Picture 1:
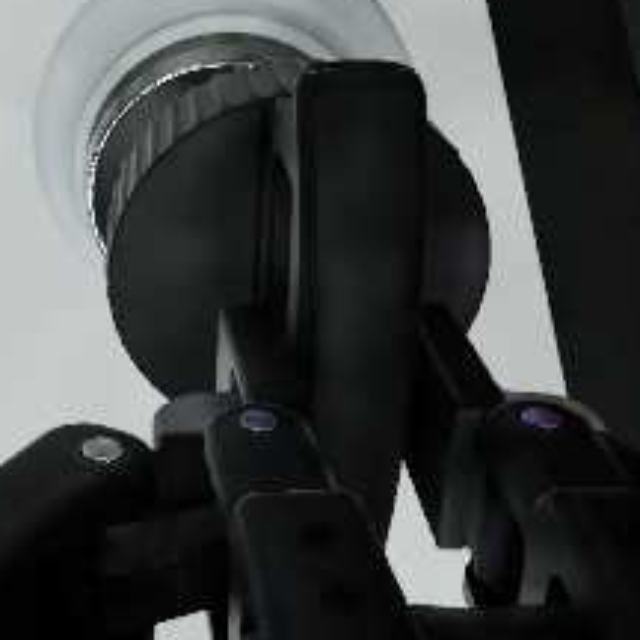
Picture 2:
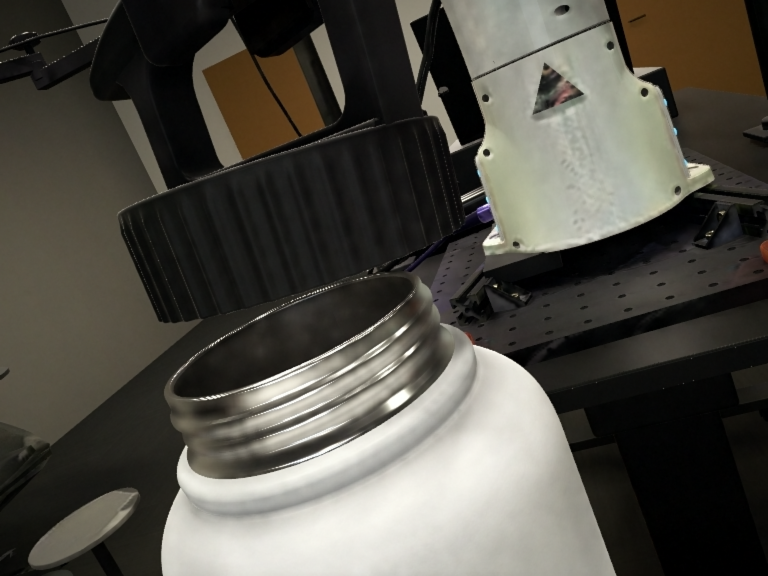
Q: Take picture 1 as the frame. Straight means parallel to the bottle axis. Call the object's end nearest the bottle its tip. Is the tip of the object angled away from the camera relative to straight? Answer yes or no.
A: no

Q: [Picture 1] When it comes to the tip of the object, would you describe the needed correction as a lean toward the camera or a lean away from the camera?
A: Away

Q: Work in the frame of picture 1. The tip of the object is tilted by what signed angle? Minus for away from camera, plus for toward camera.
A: +2°

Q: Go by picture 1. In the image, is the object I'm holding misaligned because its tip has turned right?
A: No

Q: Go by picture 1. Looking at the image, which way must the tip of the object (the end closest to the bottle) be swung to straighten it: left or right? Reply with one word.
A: right

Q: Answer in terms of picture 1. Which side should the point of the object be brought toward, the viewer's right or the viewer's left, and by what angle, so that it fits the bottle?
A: The viewer's right, 6°

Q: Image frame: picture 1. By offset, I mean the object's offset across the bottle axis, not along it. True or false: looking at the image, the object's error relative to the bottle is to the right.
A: True

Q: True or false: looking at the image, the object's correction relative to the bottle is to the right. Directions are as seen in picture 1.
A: False

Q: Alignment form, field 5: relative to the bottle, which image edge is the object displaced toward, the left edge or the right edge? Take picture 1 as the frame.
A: Right edge

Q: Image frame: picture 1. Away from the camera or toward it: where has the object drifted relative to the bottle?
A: Away from it

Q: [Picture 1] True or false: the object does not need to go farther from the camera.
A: True

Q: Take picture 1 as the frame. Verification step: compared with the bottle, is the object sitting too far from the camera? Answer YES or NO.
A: YES
